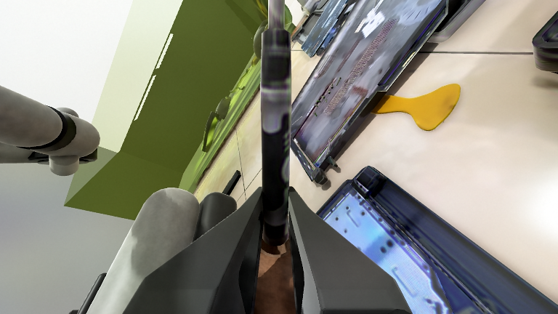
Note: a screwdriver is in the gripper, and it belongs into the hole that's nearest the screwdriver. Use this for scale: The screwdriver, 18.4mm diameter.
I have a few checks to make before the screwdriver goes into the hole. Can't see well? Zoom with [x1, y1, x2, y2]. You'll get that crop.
[220, 140, 390, 310]
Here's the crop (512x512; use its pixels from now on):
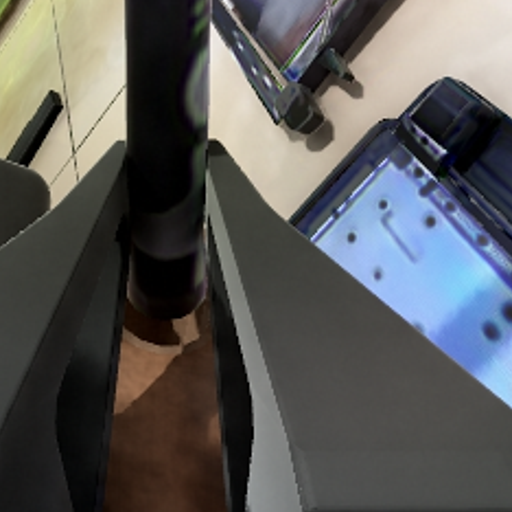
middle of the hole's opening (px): (162, 306)
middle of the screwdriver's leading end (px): (166, 289)
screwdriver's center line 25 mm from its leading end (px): (166, 204)
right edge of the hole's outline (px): (210, 317)
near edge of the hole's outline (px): (154, 345)
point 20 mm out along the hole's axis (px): (176, 236)
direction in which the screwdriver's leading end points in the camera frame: [-0.01, 0.91, 0.42]
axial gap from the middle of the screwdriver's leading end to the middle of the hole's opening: 8 mm
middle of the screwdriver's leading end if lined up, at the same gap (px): (168, 278)
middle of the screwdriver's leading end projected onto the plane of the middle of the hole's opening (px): (161, 318)
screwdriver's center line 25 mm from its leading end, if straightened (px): (185, 195)
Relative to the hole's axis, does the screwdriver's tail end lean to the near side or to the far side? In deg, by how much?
9° to the near side
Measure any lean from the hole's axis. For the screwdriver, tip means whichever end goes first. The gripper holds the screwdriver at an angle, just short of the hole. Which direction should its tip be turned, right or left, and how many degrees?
Left, 8 degrees
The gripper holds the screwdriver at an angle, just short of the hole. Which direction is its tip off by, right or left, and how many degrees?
Right, 8 degrees
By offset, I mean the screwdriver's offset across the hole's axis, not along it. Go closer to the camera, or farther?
Farther.
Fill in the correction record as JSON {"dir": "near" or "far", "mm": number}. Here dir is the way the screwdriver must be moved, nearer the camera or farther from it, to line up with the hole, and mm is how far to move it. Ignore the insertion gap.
{"dir": "far", "mm": 4}
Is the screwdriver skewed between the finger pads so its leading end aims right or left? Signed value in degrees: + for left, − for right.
1
